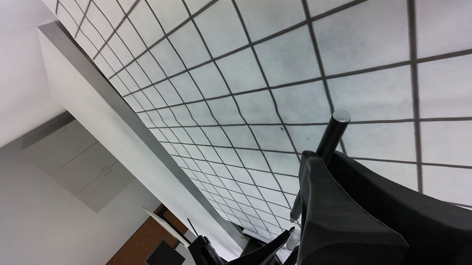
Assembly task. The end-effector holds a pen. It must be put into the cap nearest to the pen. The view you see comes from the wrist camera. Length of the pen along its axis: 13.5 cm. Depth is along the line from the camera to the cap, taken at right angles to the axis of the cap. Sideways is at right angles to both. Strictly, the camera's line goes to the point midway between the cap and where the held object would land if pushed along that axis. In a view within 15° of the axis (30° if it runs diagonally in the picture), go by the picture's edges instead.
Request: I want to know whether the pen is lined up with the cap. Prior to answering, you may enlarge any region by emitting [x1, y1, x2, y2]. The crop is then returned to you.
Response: [220, 165, 320, 265]
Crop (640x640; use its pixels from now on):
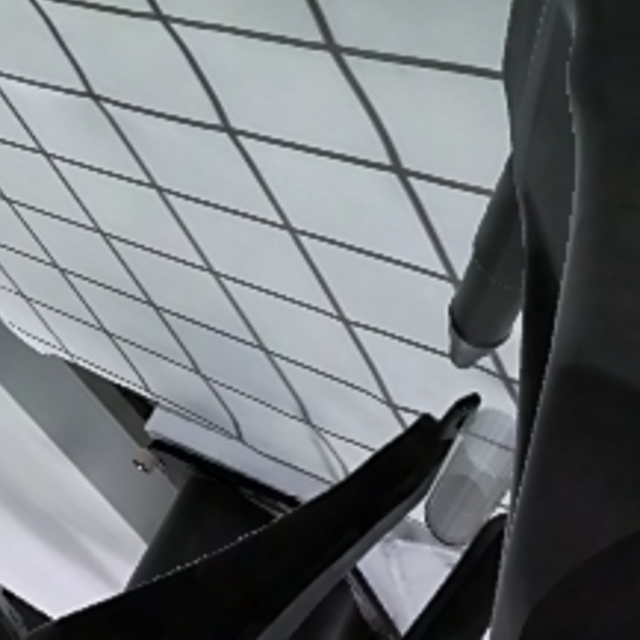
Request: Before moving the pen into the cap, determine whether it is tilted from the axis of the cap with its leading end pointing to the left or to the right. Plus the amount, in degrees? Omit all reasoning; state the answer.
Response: 0 degrees
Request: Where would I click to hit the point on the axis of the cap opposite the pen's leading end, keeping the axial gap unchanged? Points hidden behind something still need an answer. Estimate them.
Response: (503, 428)
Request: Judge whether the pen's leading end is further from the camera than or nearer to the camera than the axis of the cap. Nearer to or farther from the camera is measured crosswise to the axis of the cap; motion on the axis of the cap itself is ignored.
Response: further
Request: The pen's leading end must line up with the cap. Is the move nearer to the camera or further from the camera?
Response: nearer
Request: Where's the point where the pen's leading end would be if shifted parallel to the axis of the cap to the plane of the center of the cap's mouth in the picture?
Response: (454, 373)
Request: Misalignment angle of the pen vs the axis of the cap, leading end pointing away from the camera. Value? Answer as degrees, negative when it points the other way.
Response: -1
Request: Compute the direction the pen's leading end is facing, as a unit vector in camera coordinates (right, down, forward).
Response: [0.04, 0.68, 0.73]
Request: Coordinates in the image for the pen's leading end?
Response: (461, 357)
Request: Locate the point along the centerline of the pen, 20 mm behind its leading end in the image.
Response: (486, 304)
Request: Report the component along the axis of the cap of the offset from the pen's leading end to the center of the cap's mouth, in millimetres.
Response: 6.8
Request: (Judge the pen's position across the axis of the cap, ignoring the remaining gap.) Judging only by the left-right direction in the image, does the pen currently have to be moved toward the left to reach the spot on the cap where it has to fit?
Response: No
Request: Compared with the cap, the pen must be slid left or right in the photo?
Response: Right
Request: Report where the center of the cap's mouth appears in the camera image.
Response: (495, 443)
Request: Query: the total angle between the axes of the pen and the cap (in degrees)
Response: 1
